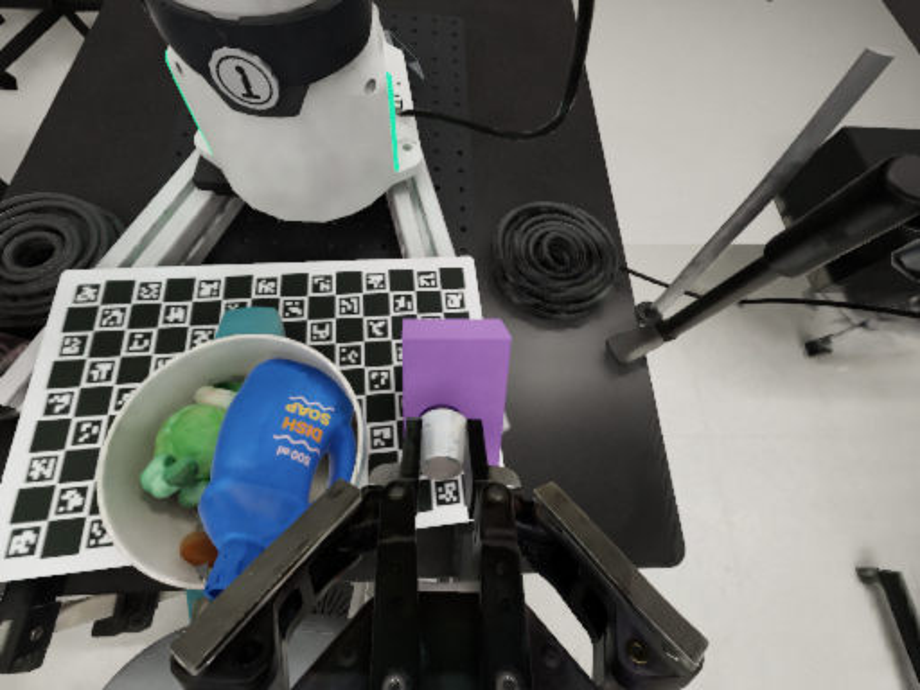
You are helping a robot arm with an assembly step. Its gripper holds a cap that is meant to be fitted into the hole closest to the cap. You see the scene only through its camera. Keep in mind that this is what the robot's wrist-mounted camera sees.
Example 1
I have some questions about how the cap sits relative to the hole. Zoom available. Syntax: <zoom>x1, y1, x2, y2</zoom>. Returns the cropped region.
<zoom>340, 330, 540, 530</zoom>
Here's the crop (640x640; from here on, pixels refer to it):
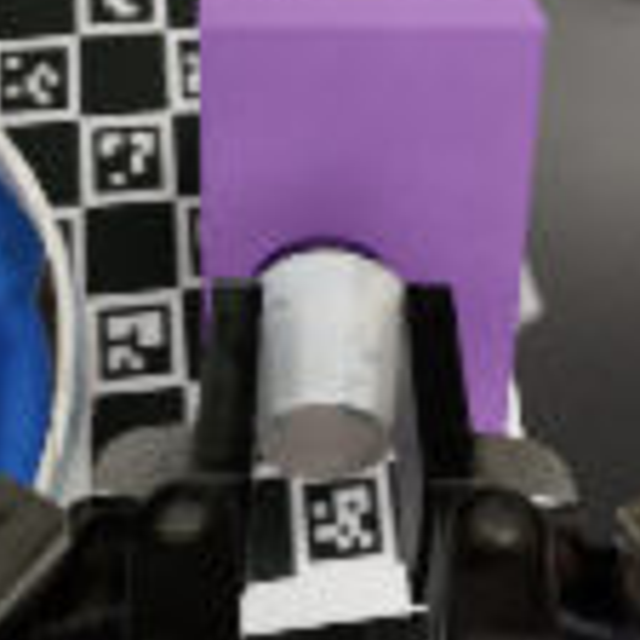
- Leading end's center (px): [327, 304]
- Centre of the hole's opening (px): [321, 305]
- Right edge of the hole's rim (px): [400, 295]
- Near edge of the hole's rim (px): [313, 236]
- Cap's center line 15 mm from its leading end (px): [325, 388]
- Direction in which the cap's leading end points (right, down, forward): [-0.02, -0.63, 0.78]
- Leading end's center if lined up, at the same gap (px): [330, 386]
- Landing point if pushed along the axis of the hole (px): [318, 229]

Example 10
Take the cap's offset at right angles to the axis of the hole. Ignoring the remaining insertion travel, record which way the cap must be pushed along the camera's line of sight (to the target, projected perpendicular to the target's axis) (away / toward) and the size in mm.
Away, 15.1 mm

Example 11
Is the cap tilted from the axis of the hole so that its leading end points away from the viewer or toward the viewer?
Toward

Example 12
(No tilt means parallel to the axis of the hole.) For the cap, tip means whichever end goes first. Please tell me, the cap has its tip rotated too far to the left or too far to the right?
Too far to the right.
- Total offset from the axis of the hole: 15.1 mm
